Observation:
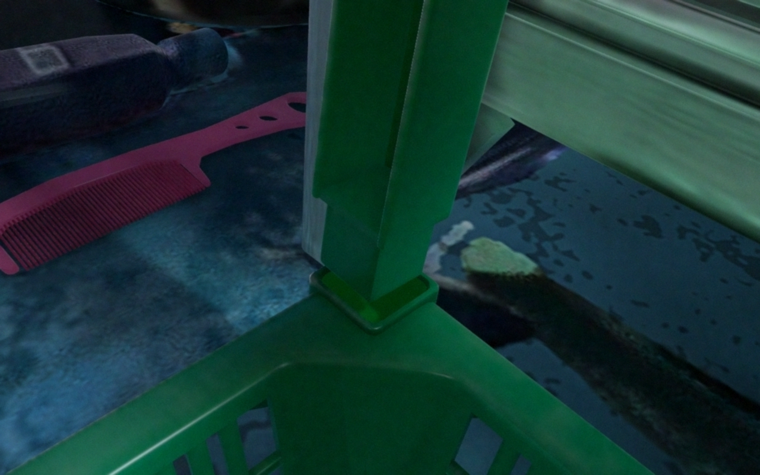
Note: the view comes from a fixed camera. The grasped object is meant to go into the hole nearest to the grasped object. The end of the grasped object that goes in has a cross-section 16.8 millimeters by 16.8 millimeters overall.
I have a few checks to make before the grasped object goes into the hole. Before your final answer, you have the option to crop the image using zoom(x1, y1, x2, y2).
zoom(140, 0, 570, 430)
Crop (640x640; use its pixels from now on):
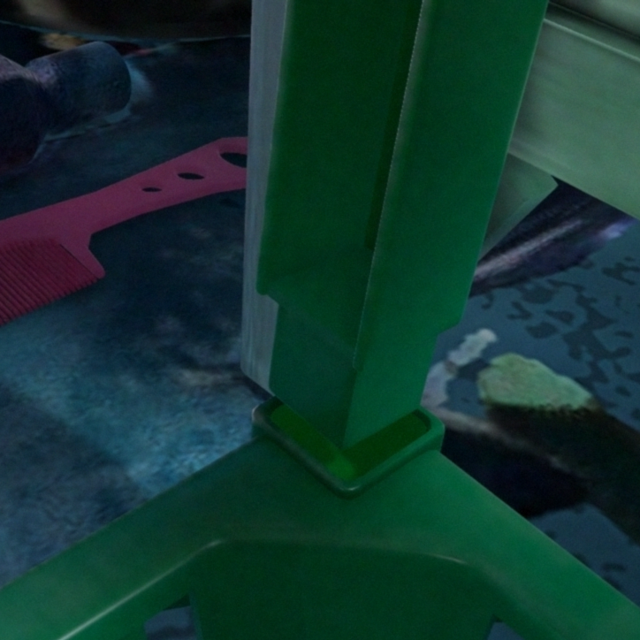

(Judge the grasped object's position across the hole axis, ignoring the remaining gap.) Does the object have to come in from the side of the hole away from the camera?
Yes

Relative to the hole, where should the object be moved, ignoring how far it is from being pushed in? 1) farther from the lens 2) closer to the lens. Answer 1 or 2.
2

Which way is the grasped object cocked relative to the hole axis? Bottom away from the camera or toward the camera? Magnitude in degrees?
toward, 2°

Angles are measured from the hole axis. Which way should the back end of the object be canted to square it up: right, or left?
It should be canted left.

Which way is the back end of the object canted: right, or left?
It's canted right.

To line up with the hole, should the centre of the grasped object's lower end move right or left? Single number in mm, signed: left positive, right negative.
-1

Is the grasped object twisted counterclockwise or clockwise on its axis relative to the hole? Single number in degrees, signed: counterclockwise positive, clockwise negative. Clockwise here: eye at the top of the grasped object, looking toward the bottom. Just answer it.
-1
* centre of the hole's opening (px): (349, 417)
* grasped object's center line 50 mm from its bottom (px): (404, 79)
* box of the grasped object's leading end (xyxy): [262, 350, 422, 457]
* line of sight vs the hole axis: 46°
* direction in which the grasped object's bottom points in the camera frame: [-0.15, 0.77, 0.61]
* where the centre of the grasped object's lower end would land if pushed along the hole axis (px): (342, 407)
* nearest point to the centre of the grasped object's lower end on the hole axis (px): (350, 410)
